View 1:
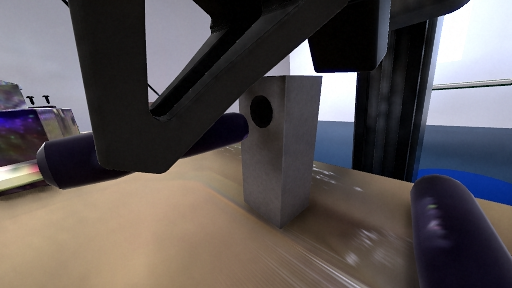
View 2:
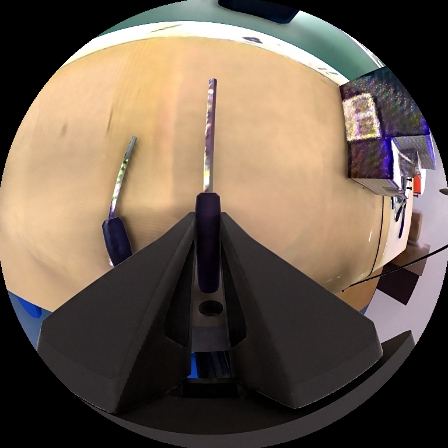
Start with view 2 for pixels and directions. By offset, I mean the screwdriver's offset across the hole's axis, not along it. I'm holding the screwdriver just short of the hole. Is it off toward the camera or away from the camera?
It's off away from the camera.
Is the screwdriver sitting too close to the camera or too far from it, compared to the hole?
Too far
